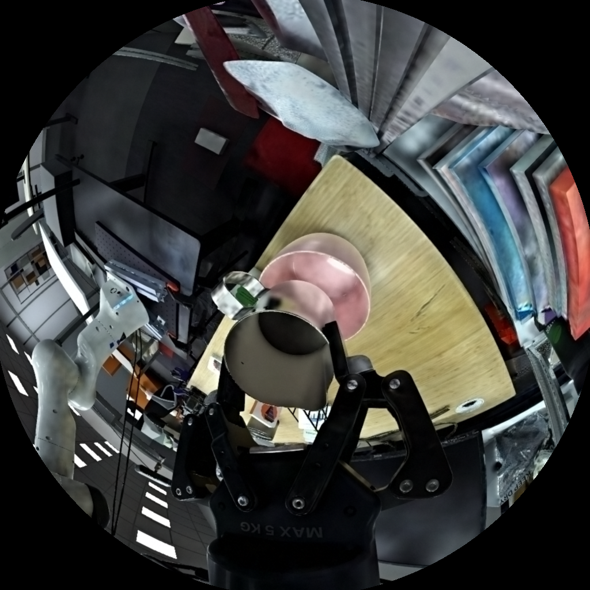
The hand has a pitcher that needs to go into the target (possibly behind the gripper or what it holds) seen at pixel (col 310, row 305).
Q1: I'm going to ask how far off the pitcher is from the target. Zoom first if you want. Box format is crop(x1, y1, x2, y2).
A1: crop(190, 190, 440, 440)
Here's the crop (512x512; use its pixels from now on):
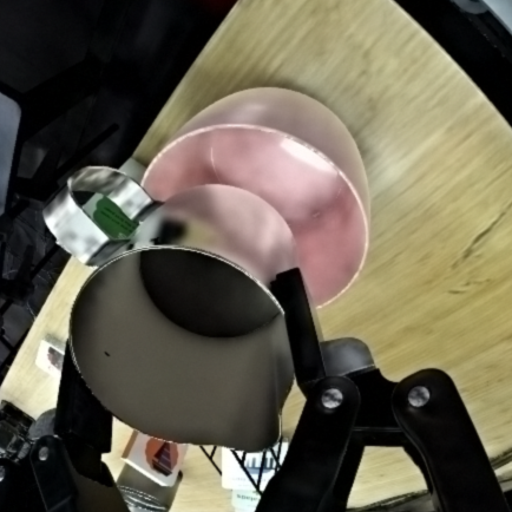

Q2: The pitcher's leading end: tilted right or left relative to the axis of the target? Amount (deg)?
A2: 1 deg left

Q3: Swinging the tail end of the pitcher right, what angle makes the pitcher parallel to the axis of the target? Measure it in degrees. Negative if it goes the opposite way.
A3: -1

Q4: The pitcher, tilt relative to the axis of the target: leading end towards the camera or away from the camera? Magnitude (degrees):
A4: 25 deg away

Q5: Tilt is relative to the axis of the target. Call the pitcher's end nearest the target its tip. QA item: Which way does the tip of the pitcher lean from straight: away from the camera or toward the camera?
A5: The tip leans 25° away from the camera.

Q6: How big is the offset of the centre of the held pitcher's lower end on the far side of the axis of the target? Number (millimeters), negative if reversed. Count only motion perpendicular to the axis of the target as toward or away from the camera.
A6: -1
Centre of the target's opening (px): (247, 236)
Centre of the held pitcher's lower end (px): (216, 266)
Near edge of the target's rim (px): (289, 138)
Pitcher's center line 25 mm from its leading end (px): (208, 285)
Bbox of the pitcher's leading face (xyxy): [137, 184, 299, 338]
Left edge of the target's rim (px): (141, 192)
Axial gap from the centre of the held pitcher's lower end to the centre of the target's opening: 30 mm
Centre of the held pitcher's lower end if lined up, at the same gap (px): (232, 274)
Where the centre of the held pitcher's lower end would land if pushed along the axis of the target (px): (232, 228)
